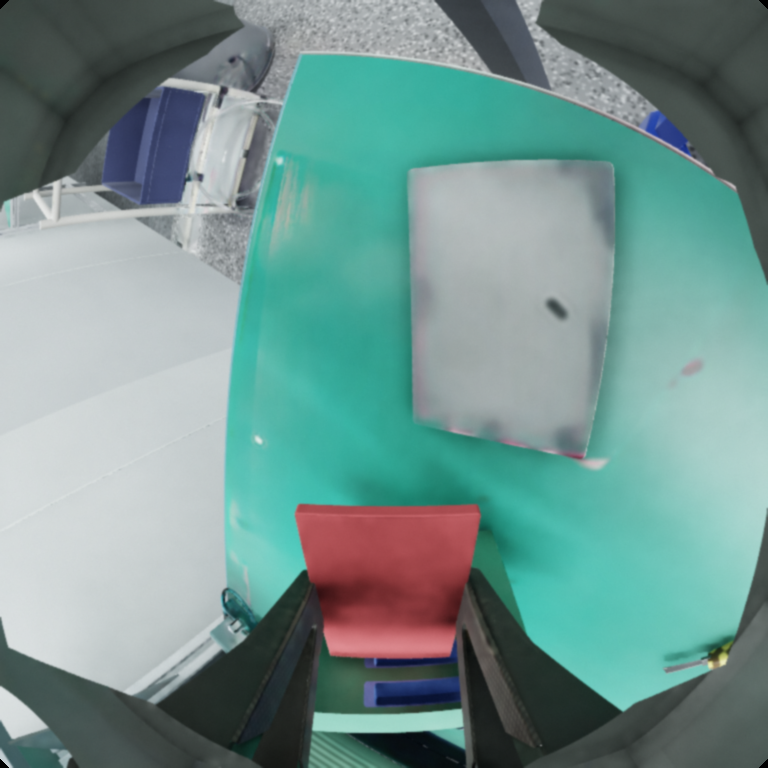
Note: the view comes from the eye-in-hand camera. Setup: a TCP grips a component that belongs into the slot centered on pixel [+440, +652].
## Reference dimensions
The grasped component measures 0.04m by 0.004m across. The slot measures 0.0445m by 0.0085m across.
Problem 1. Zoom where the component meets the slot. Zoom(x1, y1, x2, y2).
zoom(160, 310, 570, 720)
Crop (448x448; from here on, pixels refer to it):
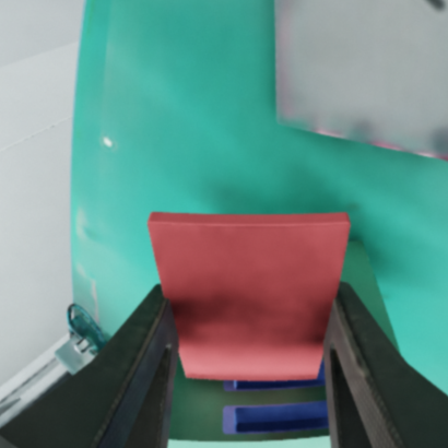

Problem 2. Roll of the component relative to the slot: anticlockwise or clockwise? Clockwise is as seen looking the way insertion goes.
clockwise

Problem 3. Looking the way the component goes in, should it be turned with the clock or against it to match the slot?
Against it

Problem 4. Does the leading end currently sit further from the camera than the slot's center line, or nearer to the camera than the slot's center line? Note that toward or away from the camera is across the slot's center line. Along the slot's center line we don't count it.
nearer

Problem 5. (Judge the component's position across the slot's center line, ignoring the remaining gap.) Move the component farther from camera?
Yes

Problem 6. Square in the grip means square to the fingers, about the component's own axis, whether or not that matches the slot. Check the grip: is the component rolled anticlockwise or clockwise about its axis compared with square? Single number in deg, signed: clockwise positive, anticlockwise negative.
1
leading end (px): (251, 376)
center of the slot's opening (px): (306, 374)
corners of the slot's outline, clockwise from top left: (234, 366), (372, 355), (378, 376), (234, 389)
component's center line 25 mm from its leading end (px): (250, 336)
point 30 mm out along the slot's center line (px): (316, 324)
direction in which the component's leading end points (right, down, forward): [0.02, 0.93, 0.37]
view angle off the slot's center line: 27°

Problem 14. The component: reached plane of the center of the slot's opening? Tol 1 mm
yes
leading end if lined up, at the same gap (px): (306, 373)
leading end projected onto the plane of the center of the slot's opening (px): (251, 377)
